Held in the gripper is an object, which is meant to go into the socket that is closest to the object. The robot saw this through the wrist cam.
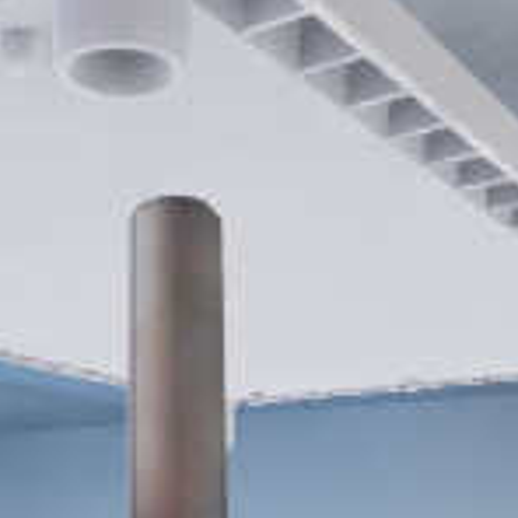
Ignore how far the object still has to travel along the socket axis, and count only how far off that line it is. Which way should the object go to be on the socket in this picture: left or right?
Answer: left

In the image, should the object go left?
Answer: Yes
